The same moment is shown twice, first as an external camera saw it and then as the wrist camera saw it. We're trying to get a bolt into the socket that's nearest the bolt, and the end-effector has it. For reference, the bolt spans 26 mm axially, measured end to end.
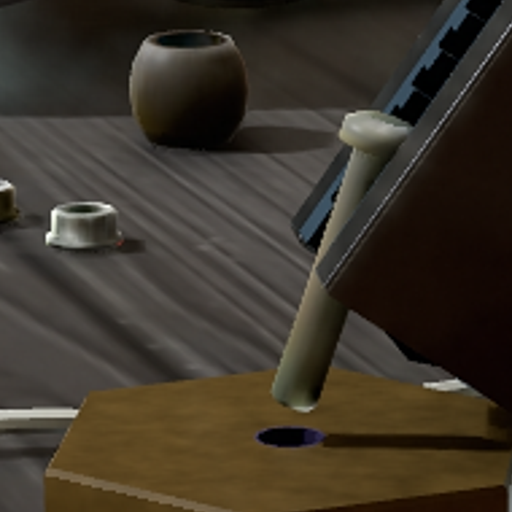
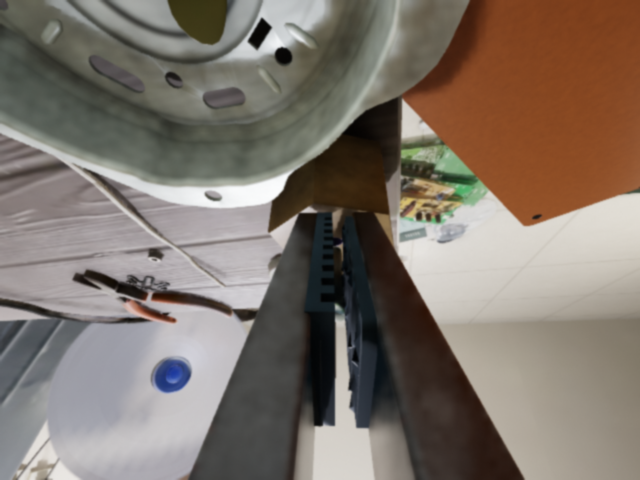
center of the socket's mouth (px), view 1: (290, 436)
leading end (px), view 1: (291, 404)
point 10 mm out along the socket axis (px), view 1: (289, 323)
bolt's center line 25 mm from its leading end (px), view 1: (384, 130)
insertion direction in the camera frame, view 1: [0.02, 0.98, 0.19]
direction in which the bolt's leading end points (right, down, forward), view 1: [-0.30, 0.94, 0.16]
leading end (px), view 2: (335, 249)
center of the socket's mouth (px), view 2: (334, 241)
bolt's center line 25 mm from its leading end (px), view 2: (337, 314)
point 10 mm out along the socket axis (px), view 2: (334, 268)
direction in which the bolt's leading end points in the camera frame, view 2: [0.03, -0.66, 0.75]
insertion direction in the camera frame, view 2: [0.02, -0.87, 0.50]
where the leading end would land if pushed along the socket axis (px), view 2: (335, 241)
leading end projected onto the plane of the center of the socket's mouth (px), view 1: (291, 438)
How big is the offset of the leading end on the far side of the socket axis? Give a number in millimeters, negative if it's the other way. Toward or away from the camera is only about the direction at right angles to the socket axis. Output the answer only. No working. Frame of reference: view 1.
0
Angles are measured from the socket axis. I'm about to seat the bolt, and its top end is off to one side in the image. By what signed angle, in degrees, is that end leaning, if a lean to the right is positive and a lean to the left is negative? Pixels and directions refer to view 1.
18.6°
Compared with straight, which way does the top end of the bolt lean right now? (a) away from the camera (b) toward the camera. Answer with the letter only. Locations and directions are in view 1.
a
